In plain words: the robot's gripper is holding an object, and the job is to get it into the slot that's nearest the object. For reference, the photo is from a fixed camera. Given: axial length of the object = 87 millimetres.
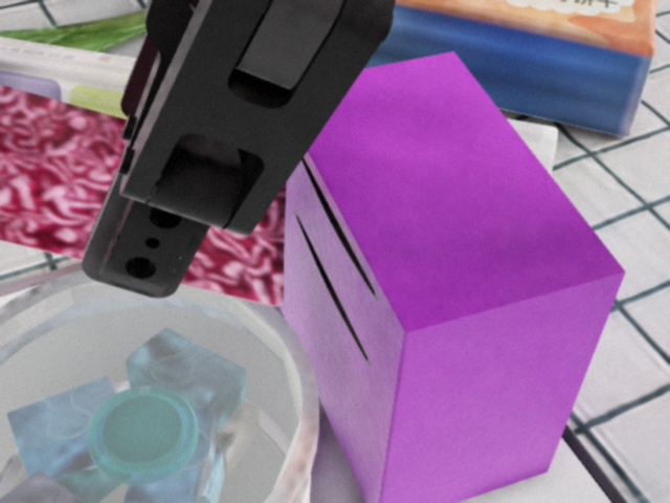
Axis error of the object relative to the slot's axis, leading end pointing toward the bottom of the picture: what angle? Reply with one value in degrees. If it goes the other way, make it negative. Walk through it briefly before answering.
Leading end at (285, 232)
50 mm back along its center line: (96, 185)
If it were straight, that would be at (96, 277)
The difference has a component of 89.9 px toward the top of the picture
At about 3.98 px/mm, that's 89.9 / 3.98 = 22.6 mm
Its back end leans asin(22.6 / 50) = 27° that way, so its leading end points toward the bottom of the picture
Final answer: 27

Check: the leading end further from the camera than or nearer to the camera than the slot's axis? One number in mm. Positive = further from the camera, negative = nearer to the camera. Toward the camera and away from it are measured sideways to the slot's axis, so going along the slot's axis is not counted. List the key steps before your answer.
Leading end at (285, 232), slot at (333, 220)
Gap along the axis ≈ 13.7 mm
Pushed straight in, it lands at (333, 221)
Its miss has a component of 0.1 px nearer to the camera
Scale that way ≈ 1.02 px/mm
Offset = 0.1 / 1.02 = 0.1 mm
Final answer: -0.1
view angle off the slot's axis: 74°
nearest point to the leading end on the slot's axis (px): (284, 231)
